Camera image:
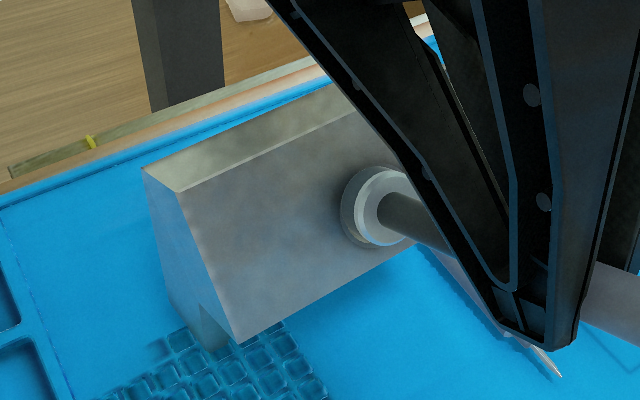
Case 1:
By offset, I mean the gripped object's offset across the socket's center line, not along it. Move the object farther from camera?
Yes

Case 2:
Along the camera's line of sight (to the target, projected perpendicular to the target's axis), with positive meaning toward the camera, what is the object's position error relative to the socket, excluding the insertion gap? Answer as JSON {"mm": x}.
{"mm": 3.4}

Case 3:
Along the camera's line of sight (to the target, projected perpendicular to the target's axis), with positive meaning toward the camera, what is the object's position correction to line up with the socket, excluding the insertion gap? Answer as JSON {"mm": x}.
{"mm": -3.4}
